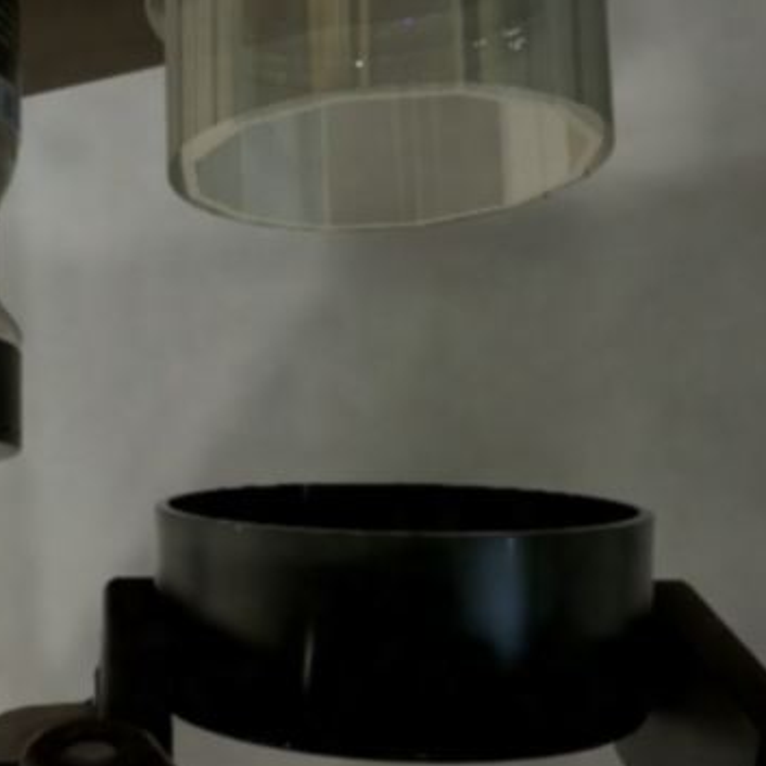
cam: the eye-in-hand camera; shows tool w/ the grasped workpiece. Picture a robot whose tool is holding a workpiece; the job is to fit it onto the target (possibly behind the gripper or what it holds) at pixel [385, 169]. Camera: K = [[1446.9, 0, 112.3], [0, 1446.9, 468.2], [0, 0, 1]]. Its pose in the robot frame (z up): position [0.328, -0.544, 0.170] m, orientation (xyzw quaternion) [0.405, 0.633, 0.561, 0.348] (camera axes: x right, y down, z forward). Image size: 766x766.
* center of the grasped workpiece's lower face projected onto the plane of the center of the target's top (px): (382, 164)

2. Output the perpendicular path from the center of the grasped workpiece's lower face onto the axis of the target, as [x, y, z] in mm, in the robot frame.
[1.3, 1.3, 0.0]

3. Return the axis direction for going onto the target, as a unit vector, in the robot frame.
[0.00, 0.00, -1.00]
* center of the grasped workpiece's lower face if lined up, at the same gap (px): (398, 505)

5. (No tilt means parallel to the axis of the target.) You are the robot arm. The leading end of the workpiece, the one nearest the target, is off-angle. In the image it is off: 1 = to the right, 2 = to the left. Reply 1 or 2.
1

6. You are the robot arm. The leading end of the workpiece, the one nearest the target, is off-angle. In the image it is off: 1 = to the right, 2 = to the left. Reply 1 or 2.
1
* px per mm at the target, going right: 8.8
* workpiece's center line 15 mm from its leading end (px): (394, 636)

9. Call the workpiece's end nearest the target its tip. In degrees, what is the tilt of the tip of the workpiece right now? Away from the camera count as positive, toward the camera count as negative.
-12°

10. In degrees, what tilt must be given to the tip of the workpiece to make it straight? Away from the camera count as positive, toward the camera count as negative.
+12°

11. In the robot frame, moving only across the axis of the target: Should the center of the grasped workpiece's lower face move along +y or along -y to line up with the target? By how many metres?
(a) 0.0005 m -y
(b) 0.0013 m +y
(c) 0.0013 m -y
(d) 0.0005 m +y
b

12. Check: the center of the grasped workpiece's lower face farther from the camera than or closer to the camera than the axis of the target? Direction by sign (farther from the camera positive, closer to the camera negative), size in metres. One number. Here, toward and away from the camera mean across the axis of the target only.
-0.0019

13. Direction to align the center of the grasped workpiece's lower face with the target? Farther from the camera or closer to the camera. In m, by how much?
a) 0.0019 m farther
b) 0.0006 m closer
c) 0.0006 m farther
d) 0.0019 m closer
a
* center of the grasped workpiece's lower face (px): (396, 504)
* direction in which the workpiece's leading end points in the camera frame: [0.00, -1.00, -0.08]
